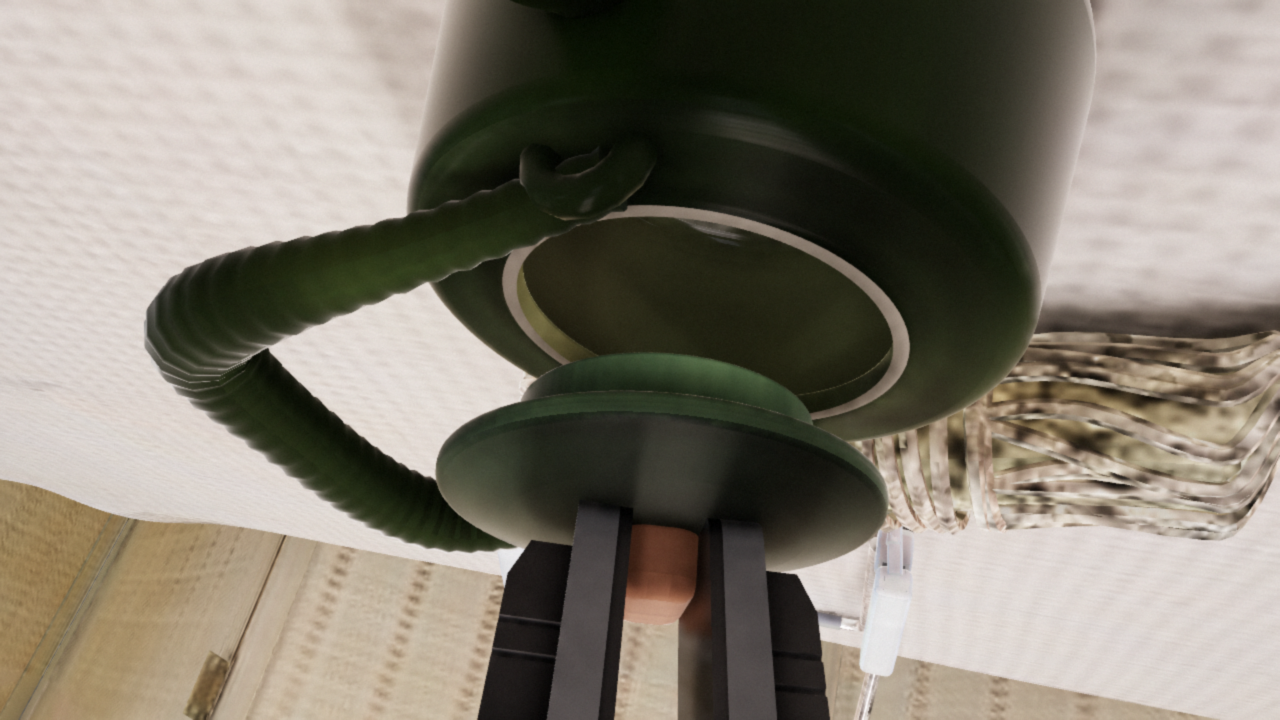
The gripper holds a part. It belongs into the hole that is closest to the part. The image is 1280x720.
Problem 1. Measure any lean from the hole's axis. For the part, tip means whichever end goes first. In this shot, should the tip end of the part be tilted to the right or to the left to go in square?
It should be tilted to the right.
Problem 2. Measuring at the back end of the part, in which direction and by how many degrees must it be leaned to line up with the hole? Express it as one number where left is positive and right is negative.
+8°
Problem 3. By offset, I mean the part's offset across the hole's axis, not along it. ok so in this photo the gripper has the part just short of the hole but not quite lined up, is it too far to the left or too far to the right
too far to the left
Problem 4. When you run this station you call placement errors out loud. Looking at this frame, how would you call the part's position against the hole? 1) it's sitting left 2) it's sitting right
1
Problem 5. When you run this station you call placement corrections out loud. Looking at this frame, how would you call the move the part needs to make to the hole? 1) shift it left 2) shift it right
2
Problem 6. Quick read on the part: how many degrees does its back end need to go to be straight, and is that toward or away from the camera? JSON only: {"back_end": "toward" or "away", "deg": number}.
{"back_end": "away", "deg": 3}
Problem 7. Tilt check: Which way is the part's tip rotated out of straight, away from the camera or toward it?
The tip is rotated 3° away from the camera.
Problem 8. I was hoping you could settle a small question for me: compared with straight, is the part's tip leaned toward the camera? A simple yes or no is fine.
No
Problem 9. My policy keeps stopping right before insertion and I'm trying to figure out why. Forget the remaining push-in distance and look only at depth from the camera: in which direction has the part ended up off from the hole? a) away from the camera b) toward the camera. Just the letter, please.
a
